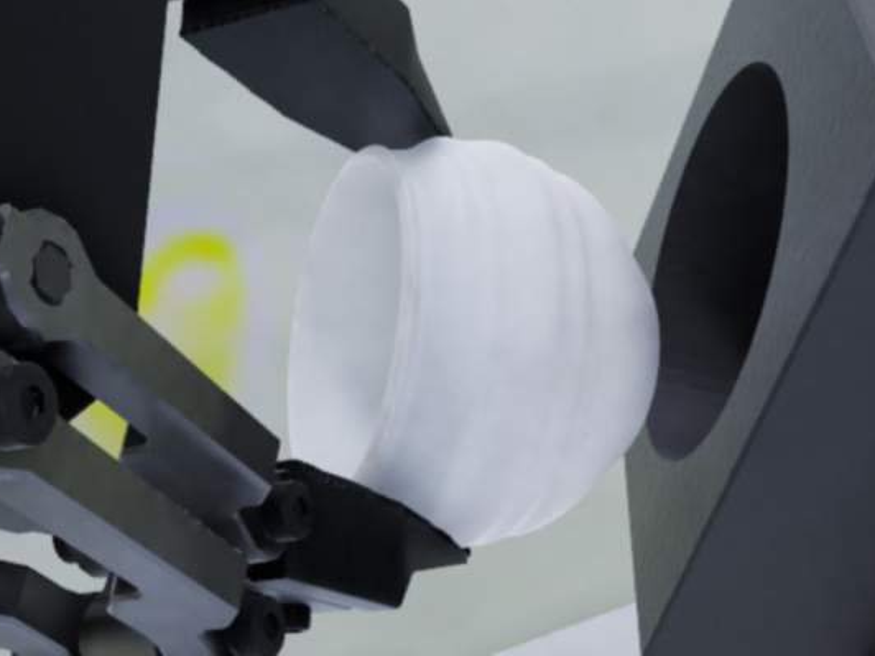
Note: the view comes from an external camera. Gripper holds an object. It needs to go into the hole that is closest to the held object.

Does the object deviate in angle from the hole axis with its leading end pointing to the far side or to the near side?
far side
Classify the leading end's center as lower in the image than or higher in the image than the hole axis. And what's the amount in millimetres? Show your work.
Leading end at [612, 364], hole at [708, 261]
Gap along the axis ≈ 14.4 mm
Pushed straight in, it lands at [699, 383]
Its miss has a component of 120.9 px toward the bottom of the picture
Scale that way ≈ 6.18 px/mm
Offset = 120.9 / 6.18 = 19.6 mm
So: lower, 19.6 mm
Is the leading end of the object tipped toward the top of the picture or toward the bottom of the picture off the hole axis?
up
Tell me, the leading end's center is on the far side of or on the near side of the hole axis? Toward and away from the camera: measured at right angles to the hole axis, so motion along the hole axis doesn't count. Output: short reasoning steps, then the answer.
Leading end at [612, 364], hole at [708, 261]
Gap along the axis ≈ 14.4 mm
Pushed straight in, it lands at [699, 383]
Its miss has a component of 17.8 px to the near side
Scale that way ≈ 1.74 px/mm
Offset = 17.8 / 1.74 = 10.2 mm
So: near side
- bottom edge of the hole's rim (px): [663, 459]
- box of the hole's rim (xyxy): [643, 61, 788, 462]
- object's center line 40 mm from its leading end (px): [371, 331]
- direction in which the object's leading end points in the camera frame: [0.91, 0.15, 0.39]
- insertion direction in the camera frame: [0.97, 0.22, 0.14]
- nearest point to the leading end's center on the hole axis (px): [624, 241]
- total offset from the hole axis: 22.1 mm
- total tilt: 15°
